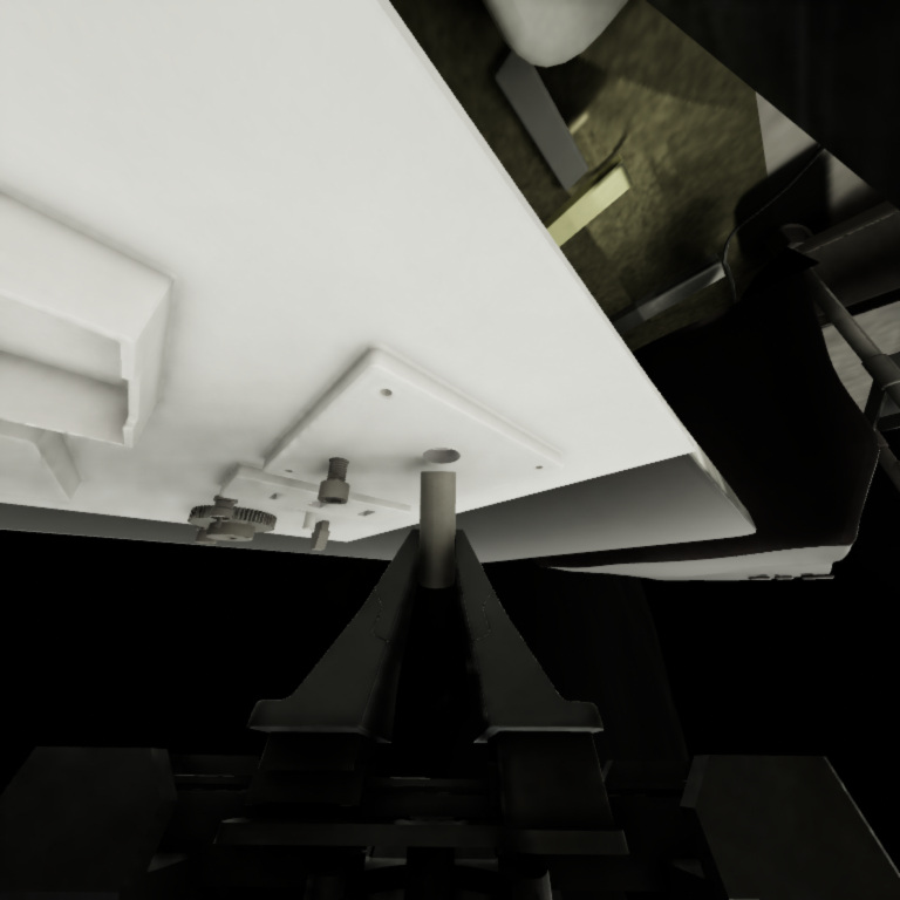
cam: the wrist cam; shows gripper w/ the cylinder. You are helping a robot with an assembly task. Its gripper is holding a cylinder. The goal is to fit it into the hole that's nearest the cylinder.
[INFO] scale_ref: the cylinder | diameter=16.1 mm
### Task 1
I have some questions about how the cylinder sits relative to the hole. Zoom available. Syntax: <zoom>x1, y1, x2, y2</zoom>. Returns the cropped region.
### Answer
<zoom>310, 400, 510, 600</zoom>
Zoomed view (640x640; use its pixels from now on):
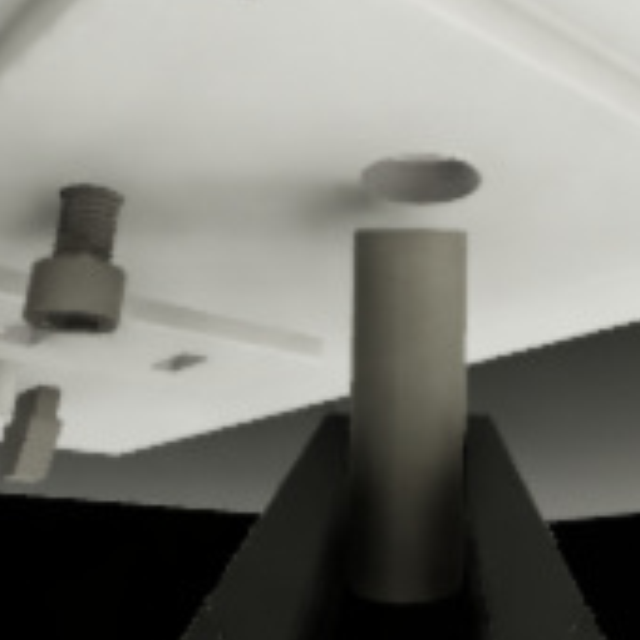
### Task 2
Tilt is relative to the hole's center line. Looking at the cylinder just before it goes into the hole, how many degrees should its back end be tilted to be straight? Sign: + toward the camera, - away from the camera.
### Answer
+21.6°
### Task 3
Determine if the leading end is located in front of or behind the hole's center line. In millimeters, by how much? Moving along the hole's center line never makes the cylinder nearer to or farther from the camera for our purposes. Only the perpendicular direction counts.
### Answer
Behind, 1.6 mm
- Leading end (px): (410, 229)
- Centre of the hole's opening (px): (420, 181)
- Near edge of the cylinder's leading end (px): (410, 229)
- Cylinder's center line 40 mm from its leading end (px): (406, 516)
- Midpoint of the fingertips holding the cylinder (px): (419, 423)
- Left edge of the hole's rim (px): (359, 180)
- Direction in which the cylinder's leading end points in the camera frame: [0.01, -1.00, 0.08]
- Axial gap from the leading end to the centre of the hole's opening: 6.9 mm
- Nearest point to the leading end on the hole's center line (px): (420, 225)
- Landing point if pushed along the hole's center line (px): (411, 185)
